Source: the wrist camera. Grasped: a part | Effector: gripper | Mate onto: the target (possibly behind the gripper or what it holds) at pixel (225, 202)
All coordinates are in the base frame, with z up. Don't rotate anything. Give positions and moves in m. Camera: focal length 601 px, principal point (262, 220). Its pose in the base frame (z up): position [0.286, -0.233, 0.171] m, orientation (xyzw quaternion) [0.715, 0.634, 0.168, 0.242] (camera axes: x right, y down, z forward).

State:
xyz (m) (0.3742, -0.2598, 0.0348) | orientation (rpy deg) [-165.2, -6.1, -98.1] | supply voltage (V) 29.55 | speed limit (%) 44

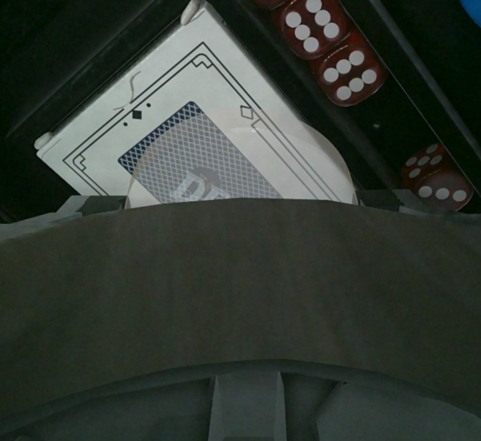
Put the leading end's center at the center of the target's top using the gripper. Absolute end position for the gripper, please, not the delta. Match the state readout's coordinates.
(0.3763, -0.2654, 0.0289)
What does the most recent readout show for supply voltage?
29.55 V
